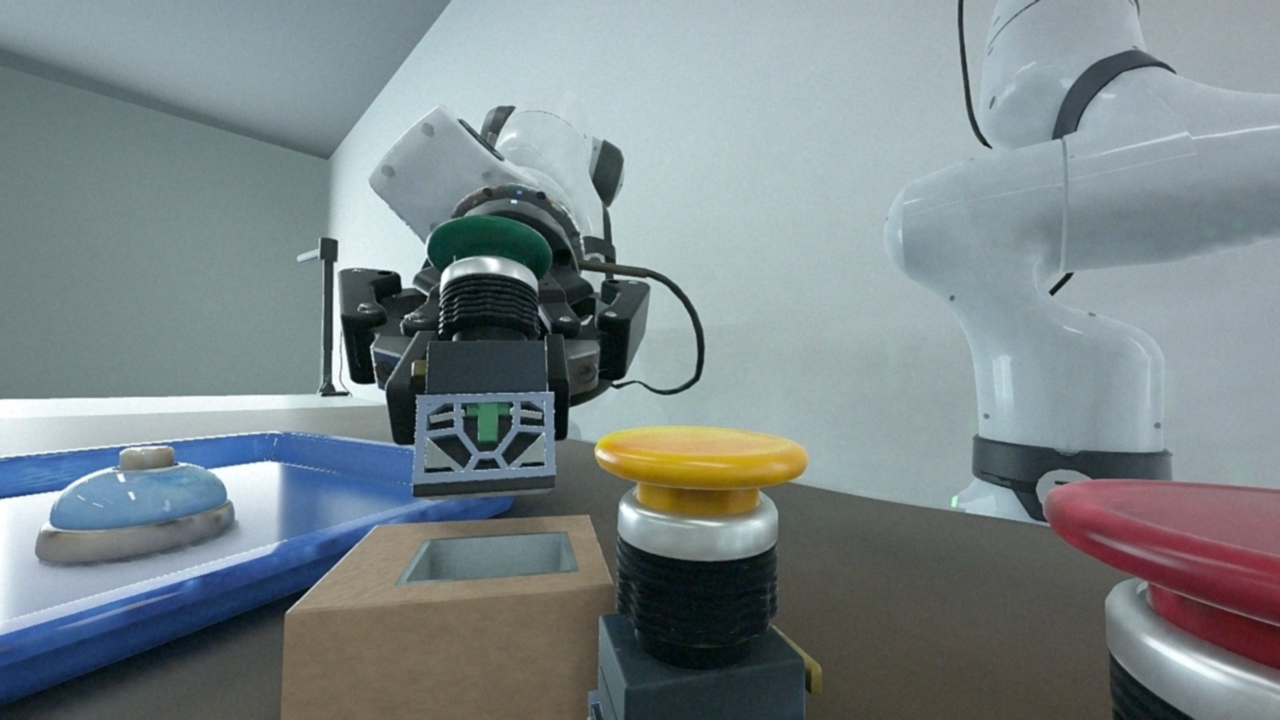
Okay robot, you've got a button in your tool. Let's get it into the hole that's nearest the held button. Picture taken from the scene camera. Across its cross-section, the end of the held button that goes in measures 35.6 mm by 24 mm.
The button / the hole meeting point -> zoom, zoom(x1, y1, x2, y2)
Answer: zoom(190, 50, 760, 620)
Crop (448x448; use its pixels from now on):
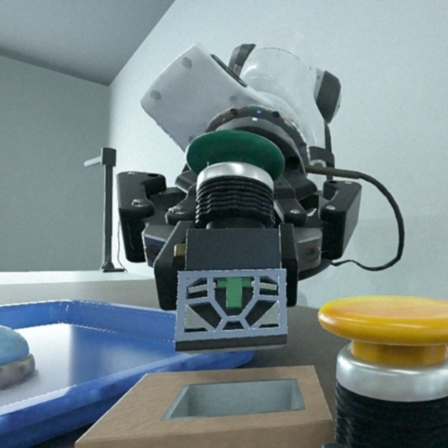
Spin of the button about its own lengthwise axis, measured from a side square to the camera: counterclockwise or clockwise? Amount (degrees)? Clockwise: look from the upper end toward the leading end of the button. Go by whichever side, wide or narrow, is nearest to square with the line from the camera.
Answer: Clockwise, 4°
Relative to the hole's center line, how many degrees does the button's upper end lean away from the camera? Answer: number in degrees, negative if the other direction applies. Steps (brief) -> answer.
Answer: If it were straight, the button would be seen about 75° from end-on
It's seen about 93° from end-on
Its upper end leans 93 - 75 = 18° away from the camera, so its leading end points towards the camera
Answer: 18
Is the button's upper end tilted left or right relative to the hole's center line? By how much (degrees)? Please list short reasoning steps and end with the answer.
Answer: Leading end at [235, 349]
50 mm back along its center line: [238, 219]
If it were straight, that would be at [239, 208]
The difference has a component of 1.3 px left
At about 2.79 px/mm, that's 1.3 / 2.79 = 0.5 mm
Its upper end leans asin(0.5 / 50) = 1° that way, so its leading end points right
Answer: Left, 1°
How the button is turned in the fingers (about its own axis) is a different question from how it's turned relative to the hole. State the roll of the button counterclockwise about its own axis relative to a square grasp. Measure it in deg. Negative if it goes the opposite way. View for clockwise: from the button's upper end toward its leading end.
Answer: 0
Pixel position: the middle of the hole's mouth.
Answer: [240, 396]
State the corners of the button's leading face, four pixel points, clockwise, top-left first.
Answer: [173, 351], [287, 344], [284, 348], [187, 355]
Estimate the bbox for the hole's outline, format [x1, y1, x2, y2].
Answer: [169, 379, 298, 418]
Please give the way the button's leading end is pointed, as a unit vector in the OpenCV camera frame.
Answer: [0.08, 0.94, -0.32]
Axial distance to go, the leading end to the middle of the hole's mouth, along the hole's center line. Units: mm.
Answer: 16.3 mm
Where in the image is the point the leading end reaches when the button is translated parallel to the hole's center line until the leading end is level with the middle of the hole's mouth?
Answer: [234, 396]
